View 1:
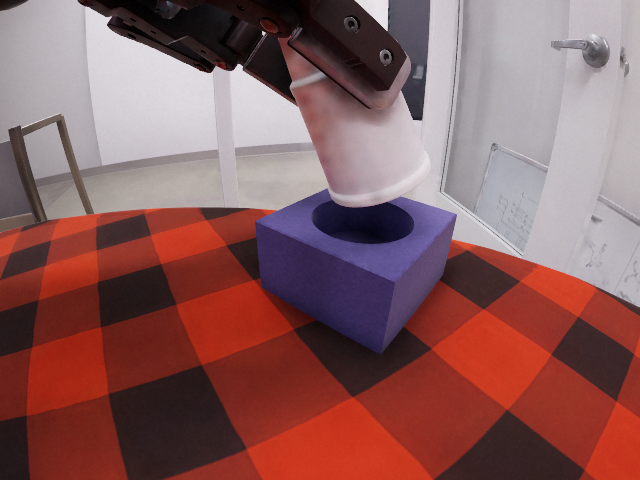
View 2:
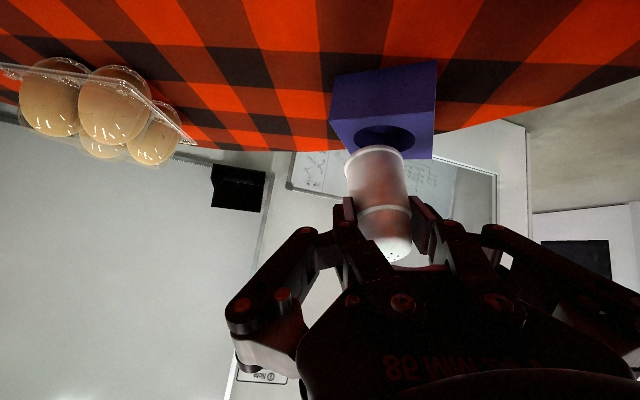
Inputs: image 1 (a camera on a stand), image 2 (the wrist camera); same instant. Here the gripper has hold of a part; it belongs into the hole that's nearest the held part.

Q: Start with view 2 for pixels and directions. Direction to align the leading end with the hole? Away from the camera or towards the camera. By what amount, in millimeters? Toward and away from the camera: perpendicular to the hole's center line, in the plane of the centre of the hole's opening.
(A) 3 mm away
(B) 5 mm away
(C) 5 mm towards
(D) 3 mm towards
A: D

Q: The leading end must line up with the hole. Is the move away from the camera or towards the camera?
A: towards

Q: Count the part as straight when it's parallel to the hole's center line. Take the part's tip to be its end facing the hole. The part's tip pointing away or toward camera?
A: away

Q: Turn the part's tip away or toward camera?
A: toward
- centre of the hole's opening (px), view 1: [362, 217]
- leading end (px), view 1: [380, 178]
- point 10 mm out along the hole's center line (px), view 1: [364, 196]
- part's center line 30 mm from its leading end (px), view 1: [353, 110]
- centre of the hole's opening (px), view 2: [383, 141]
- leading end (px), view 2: [373, 165]
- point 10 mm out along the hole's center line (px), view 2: [381, 153]
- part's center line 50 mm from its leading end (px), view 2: [382, 223]
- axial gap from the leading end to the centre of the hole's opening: 19 mm
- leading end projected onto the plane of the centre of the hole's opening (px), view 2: [375, 142]
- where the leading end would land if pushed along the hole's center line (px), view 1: [376, 220]

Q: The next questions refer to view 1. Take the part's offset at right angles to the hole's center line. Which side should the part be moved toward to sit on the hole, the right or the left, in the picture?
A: left
